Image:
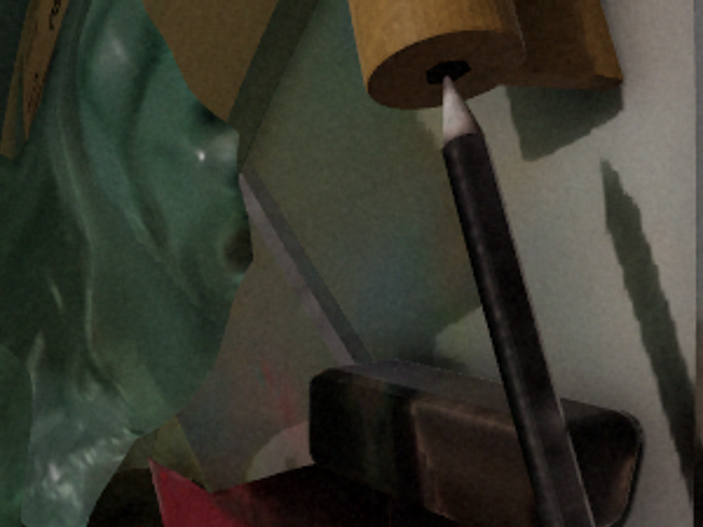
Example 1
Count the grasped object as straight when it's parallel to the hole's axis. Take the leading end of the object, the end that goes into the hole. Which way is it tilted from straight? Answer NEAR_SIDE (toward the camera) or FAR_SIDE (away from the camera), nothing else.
FAR_SIDE

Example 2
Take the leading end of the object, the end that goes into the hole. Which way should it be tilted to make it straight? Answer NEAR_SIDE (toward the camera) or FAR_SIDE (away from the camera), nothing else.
NEAR_SIDE

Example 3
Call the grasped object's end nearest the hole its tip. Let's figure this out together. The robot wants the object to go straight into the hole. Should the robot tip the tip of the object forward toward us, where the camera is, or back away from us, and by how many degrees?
Forward toward us, 4 degrees.

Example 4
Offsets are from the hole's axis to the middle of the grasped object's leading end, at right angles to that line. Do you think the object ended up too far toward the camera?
Yes

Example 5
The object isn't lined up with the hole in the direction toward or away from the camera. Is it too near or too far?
Too near
